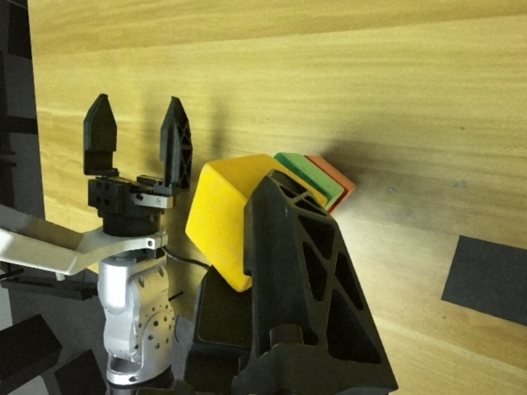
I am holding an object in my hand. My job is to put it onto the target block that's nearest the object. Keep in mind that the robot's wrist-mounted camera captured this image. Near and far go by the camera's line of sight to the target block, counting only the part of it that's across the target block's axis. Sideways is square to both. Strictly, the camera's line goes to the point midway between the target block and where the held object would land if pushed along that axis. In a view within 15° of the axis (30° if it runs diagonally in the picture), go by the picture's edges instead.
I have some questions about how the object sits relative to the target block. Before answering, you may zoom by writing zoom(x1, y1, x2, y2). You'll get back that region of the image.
zoom(210, 120, 400, 310)
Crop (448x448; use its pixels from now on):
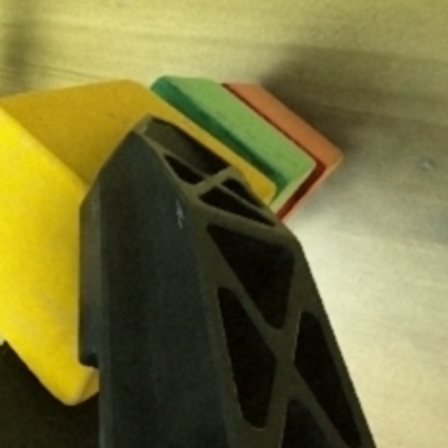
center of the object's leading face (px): x=164, y=201
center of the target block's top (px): x=171, y=190
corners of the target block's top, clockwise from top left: x=156, y=72, x=290, y=181, x=185, y=304, x=72, y=197
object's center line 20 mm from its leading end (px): x=104, y=226
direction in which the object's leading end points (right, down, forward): [0.63, -0.22, 0.74]
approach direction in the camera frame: [0.45, -0.13, 0.88]
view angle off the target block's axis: 24°
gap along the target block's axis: 13.8 mm
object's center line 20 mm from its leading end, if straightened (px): x=122, y=218
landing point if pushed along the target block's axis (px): x=187, y=192
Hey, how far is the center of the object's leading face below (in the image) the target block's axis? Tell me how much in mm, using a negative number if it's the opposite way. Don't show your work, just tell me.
+1.8
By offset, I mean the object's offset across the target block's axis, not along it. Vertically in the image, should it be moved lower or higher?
Higher
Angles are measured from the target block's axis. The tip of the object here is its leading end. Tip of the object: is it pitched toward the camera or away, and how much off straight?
Toward, 14°
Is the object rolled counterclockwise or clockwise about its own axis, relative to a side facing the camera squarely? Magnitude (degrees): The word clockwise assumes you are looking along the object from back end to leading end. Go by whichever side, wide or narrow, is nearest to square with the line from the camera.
33° counterclockwise
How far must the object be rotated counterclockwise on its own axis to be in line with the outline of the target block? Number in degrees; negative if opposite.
-6
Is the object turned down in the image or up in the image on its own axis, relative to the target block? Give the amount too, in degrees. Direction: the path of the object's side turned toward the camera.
6° up
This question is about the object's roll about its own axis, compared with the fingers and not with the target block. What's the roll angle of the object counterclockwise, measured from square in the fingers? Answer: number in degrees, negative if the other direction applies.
+7
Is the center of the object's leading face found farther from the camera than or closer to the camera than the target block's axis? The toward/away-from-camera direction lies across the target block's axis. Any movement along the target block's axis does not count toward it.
closer
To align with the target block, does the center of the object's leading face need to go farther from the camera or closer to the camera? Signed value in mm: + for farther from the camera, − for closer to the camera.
+3.8
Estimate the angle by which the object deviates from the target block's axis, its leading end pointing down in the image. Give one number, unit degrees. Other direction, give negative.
0
